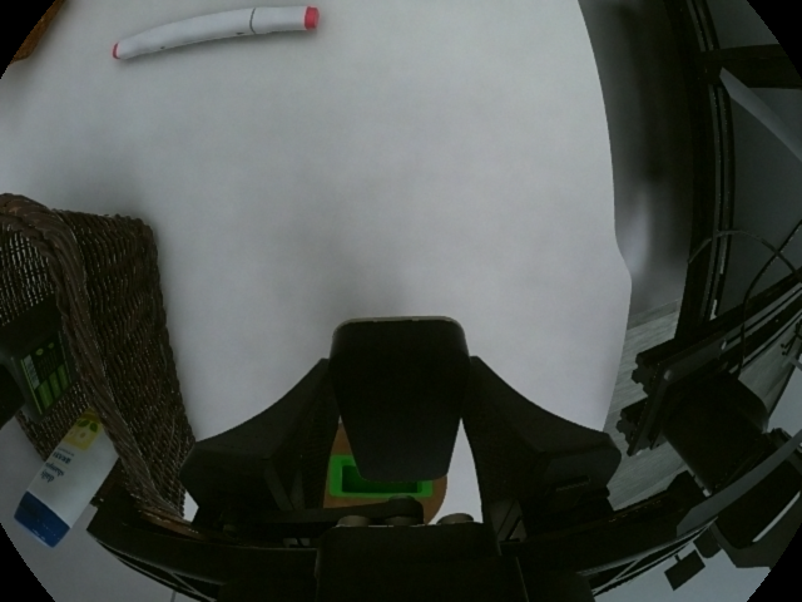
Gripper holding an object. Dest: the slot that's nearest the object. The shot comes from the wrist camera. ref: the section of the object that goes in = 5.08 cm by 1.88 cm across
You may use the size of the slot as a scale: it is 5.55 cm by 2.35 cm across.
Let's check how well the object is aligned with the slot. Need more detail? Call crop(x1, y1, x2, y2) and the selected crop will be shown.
crop(270, 290, 570, 590)
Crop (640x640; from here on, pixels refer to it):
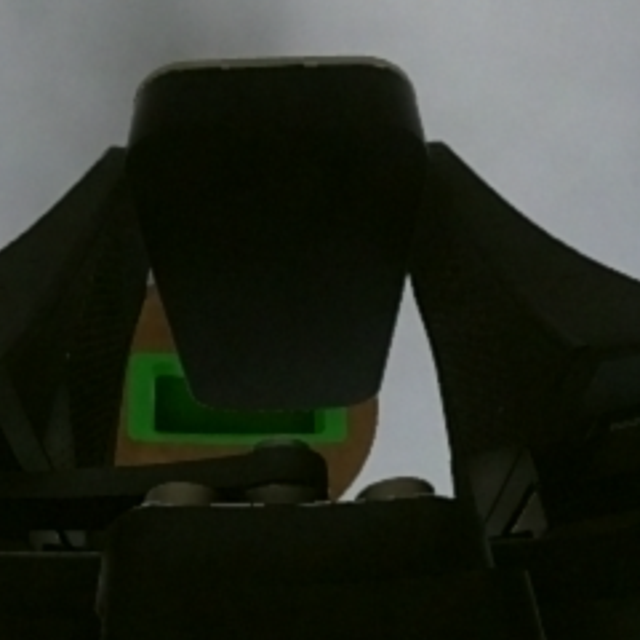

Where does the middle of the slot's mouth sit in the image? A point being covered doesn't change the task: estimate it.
[238, 399]

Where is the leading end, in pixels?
[285, 383]

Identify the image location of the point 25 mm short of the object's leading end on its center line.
[283, 344]

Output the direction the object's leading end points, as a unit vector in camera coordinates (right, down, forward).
[0.02, 0.81, 0.58]

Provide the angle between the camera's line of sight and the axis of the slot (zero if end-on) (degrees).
11.1

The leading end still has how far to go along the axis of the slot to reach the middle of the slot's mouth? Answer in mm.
Unclear when looking along the axis: probably 22 to 46 mm. A look from the side would settle it.

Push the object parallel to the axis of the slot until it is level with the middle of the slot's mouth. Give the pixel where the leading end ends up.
[274, 400]

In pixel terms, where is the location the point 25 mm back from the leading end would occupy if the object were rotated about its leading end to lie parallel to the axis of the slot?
[297, 363]

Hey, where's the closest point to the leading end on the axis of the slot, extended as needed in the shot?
[244, 382]

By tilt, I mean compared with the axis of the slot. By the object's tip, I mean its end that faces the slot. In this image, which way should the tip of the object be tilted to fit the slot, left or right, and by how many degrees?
Left, 7.7 degrees

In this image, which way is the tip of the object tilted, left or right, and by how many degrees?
Right, 7.7 degrees

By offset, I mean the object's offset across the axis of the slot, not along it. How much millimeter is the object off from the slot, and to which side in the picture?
11.6 mm to the right

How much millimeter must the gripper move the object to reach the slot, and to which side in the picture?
11.6 mm to the left

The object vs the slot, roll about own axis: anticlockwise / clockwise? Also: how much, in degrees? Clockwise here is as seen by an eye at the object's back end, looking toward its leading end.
1.1° clockwise

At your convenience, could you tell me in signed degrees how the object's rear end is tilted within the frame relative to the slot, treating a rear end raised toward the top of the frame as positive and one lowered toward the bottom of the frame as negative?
+11.9°

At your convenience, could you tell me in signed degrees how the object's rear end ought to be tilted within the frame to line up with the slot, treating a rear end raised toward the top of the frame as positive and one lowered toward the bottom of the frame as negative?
-11.9°
